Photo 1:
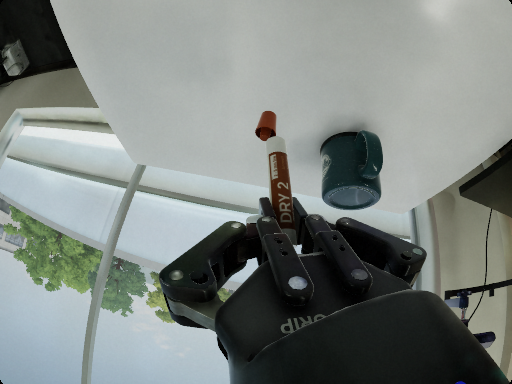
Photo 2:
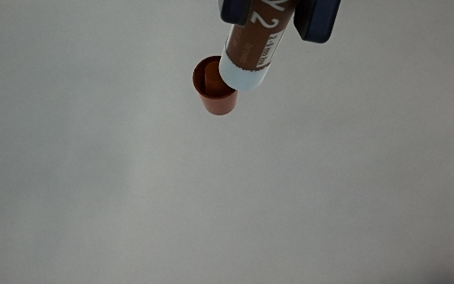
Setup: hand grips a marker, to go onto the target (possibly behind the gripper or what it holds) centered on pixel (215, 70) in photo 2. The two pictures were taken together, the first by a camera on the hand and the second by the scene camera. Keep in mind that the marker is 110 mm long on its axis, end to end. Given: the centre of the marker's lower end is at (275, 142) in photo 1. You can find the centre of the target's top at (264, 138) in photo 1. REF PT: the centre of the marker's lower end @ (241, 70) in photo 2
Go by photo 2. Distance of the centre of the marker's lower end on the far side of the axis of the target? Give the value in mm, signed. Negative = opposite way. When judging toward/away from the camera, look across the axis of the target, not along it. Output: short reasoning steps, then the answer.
Photo 2: leading end at (241, 70), target at (215, 70)
Photo 1: leading end at (275, 142), target at (264, 138)
Let g be the gap along the axis, d the offset away from photo 2's camera, and s the offset to the right in photo 2
s ≈ 9.8 mm
In photo 2 it looks -1.3 mm out along the axis: 0.44 g + 0.9 d - 0.05 s = -1.3
In photo 1 it looks 1.8 mm out along the axis: 0.77 g - 0.63 d - 0.13 s = 1.8
Solving: g = 2.3 mm, d = -2.0 mm
Final answer: -2.0
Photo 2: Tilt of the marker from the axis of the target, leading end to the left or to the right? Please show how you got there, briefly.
Leading end at (241, 70)
30 mm back along its center line: (258, 28)
If it were straight, that would be at (239, 30)
The difference has a component of 18.5 px to the right
At about 3.04 px/mm, that's 18.5 / 3.04 = 6.1 mm
Its back end leans asin(6.1 / 30) = 12° that way, so its leading end points to the left
Final answer: Left
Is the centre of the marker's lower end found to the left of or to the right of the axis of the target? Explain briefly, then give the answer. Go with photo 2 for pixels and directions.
Leading end at (241, 70), target at (215, 70)
Gap along the axis ≈ 2.3 mm
Pushed straight on, it lands at (241, 73)
Its miss has a component of 25.7 px to the right
Scale that way ≈ 2.61 px/mm
Offset = 25.7 / 2.61 = 9.8 mm
Final answer: Right
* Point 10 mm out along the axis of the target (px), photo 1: (262, 147)
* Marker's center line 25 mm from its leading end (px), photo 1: (278, 166)
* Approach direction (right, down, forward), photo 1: [0.17, -0.88, 0.43]
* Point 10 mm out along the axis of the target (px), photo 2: (213, 58)
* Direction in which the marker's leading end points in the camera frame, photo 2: [-0.16, 0.34, 0.93]
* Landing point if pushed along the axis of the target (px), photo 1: (275, 140)
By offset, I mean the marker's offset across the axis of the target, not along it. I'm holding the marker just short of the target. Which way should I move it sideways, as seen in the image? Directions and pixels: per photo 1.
Left.
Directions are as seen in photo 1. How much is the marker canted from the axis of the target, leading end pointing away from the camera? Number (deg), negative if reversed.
3
